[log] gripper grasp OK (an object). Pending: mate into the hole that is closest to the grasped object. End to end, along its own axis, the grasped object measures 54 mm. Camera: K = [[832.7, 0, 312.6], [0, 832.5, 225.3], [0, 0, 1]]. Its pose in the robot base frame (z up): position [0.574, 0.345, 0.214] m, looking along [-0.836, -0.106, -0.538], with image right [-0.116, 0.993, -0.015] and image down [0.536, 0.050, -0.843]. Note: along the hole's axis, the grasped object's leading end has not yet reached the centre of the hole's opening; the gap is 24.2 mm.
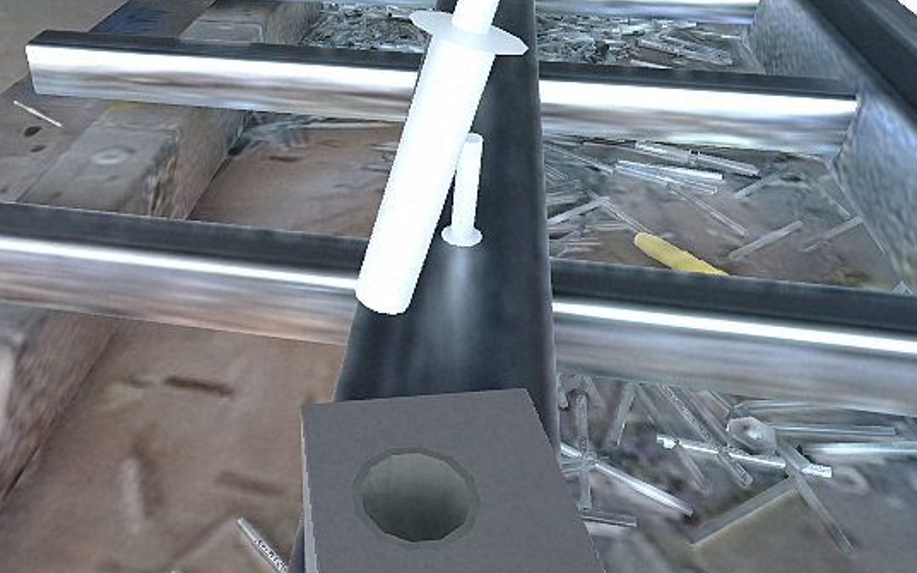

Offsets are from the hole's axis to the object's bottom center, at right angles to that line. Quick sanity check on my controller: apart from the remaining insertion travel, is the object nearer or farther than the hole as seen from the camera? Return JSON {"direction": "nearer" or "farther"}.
{"direction": "farther"}
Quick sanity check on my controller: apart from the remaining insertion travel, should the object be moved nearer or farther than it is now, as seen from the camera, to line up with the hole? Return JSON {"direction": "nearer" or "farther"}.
{"direction": "nearer"}
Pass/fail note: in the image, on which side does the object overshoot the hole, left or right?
Left
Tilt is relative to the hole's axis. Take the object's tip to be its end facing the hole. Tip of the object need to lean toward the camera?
No
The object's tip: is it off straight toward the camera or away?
Toward, by 5°.
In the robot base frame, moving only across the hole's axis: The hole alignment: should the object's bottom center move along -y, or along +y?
+y
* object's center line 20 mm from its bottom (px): [451, 83]
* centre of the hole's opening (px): [415, 495]
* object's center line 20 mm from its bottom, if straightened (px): [389, 82]
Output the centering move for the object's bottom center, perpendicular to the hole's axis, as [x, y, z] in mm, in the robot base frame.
[0.9, 4.1, 0.0]
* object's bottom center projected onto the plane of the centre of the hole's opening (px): [375, 484]
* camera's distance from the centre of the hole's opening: 8.9 cm
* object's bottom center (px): [381, 297]
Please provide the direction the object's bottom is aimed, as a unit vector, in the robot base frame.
[0.08, -0.23, -0.97]
